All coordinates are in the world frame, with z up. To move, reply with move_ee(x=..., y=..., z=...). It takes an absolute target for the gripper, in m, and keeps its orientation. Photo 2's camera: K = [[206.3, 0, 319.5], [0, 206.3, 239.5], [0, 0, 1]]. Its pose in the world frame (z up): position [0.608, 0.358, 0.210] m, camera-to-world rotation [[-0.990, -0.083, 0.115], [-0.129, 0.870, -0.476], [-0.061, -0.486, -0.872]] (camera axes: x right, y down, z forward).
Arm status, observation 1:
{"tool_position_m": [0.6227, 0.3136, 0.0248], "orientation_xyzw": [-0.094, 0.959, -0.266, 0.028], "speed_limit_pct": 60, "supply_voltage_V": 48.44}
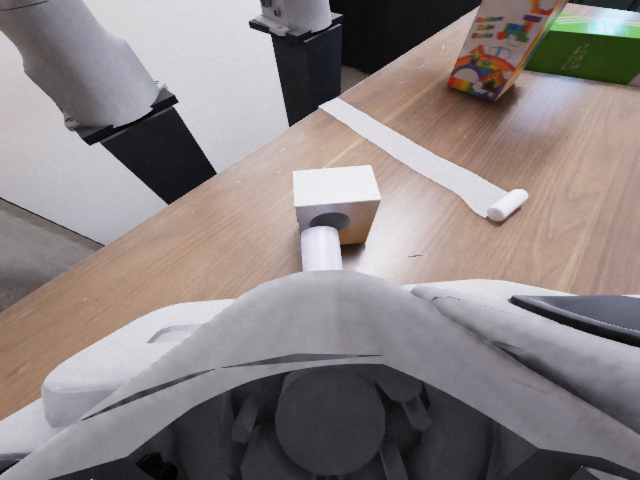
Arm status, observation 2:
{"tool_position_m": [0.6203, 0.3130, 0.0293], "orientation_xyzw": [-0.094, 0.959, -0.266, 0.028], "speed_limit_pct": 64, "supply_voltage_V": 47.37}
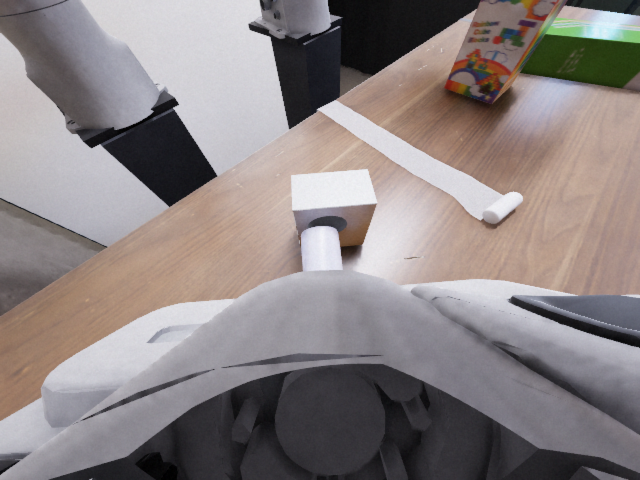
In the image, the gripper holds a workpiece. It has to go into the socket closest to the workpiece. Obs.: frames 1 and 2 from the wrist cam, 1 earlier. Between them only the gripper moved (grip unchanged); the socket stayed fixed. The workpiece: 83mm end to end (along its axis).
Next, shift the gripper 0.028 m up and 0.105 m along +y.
move_ee(x=0.6203, y=0.4180, z=0.0573)
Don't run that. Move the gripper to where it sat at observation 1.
move_ee(x=0.6227, y=0.3136, z=0.0248)
